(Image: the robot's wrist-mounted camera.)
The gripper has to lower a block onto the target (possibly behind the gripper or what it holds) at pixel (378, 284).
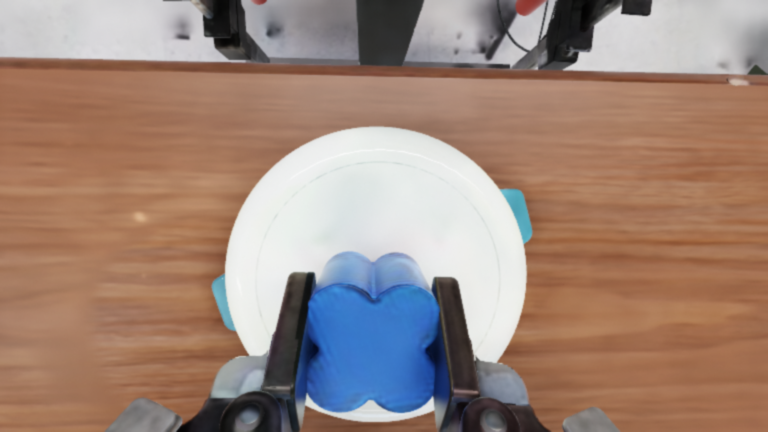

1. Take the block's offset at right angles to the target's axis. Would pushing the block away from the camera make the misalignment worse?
Yes
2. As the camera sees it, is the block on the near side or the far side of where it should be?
the far side
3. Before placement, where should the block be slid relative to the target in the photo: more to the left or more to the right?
It should be slid more to the right.
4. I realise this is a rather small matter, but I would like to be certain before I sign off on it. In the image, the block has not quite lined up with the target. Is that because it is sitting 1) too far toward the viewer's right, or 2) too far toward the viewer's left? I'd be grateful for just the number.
2
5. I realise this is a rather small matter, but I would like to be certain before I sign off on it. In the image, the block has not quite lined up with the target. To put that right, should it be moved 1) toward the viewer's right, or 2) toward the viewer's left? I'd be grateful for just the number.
1
